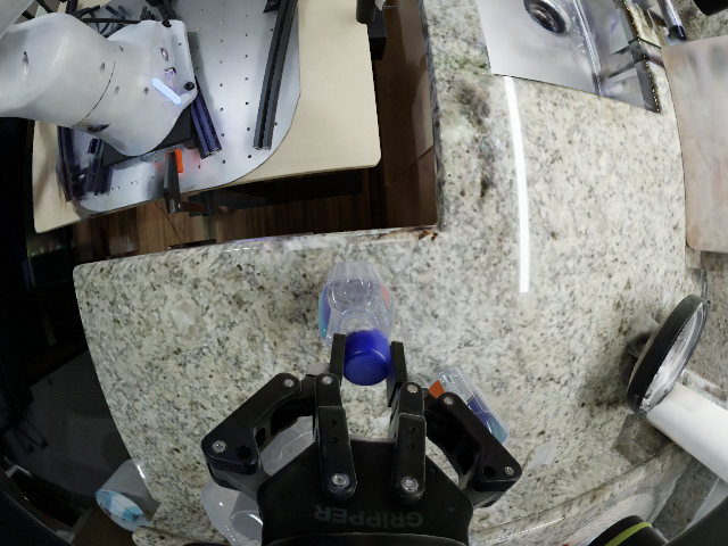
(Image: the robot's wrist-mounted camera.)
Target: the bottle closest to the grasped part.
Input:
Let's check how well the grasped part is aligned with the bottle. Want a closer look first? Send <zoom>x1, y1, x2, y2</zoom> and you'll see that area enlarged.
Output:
<zoom>300, 280, 420, 400</zoom>
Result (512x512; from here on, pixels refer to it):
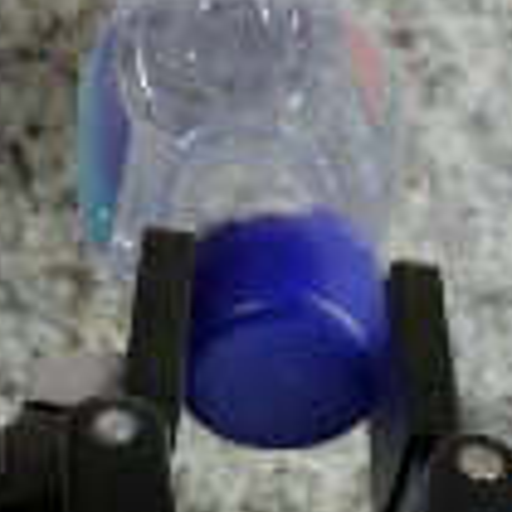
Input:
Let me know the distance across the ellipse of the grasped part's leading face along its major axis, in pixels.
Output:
207 px
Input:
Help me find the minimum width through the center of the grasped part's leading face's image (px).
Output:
160 px
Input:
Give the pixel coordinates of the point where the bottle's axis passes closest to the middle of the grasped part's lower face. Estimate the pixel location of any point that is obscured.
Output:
(249, 278)
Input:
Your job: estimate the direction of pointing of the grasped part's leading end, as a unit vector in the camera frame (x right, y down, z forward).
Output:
[0.00, -0.42, 0.91]
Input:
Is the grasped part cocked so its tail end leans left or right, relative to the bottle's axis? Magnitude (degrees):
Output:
Left, 4°
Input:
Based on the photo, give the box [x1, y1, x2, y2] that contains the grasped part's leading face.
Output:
[176, 197, 383, 358]
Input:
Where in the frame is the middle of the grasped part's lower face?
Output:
(279, 281)
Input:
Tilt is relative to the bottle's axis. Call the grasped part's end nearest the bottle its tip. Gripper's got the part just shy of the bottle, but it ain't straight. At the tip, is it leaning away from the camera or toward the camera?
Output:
Toward
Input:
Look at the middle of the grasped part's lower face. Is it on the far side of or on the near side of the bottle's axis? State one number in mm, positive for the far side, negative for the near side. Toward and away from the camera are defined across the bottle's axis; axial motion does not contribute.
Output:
+1
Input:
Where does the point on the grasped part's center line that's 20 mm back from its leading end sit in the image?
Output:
(279, 368)
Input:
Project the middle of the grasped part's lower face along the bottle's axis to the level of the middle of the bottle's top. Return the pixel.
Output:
(275, 251)
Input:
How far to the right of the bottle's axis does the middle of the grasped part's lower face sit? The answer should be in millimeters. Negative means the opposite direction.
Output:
+4
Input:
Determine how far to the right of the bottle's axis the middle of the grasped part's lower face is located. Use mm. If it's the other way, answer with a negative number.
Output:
+4
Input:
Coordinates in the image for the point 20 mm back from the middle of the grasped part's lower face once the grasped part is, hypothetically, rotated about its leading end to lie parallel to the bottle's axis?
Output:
(287, 336)
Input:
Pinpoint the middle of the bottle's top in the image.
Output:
(247, 248)
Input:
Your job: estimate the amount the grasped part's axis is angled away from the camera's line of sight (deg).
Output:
38°
